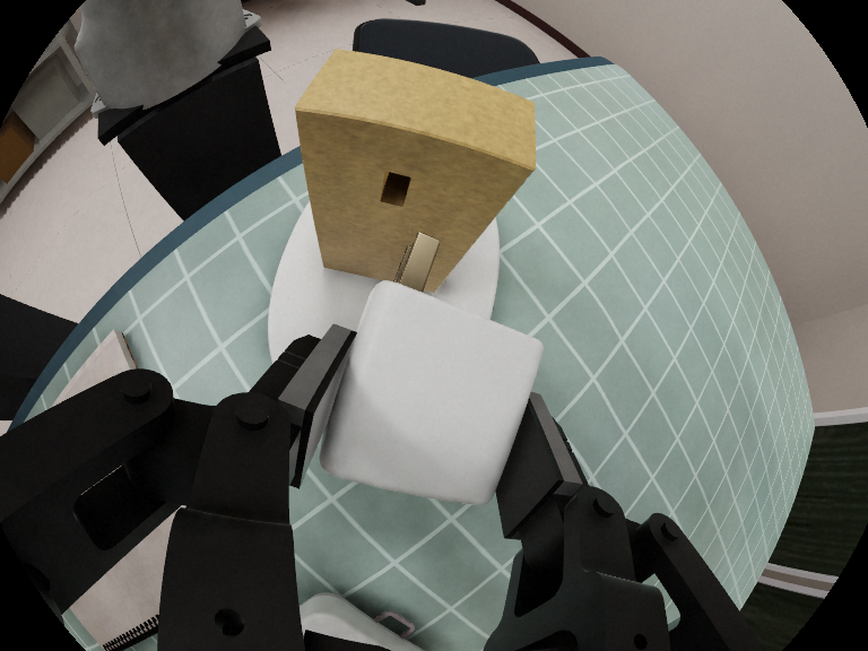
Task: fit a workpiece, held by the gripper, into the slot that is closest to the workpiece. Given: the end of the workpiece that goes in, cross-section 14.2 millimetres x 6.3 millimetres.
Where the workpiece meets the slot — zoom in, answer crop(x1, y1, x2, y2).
crop(290, 150, 600, 460)
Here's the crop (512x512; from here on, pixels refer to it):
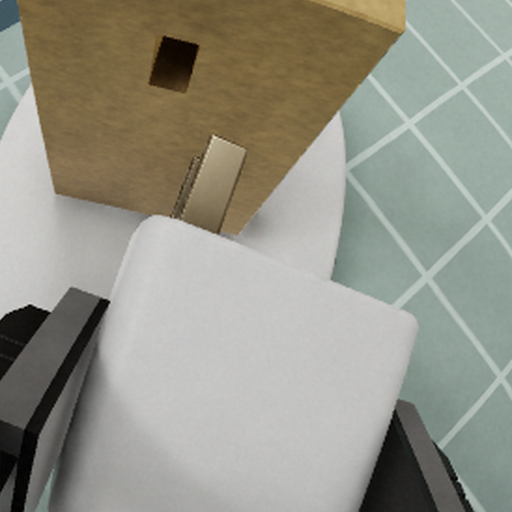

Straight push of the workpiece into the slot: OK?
No. Swing the workpiece's tail end 8° to the right and 8° toward the viewer, pivoting on its leading end. Turn it 5° anticlockwise, as seen from its tail end. Shift the workpiece 1.09 cm to the left and 0.24 cm toward the viewer. Then slide it straight in.

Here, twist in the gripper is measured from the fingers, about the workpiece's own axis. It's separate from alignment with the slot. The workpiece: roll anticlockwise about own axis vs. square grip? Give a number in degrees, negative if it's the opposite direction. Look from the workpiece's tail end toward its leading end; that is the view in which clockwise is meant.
-7

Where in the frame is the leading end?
(219, 153)

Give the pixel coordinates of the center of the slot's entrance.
(172, 65)

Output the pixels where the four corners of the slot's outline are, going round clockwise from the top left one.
(156, 34), (200, 44), (186, 93), (148, 84)

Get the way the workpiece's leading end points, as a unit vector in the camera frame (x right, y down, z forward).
[0.32, -0.94, 0.12]

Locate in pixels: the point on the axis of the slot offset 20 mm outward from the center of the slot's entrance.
(144, 170)

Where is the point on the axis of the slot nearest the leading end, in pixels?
(154, 131)

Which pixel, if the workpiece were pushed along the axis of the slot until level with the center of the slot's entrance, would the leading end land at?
(233, 88)
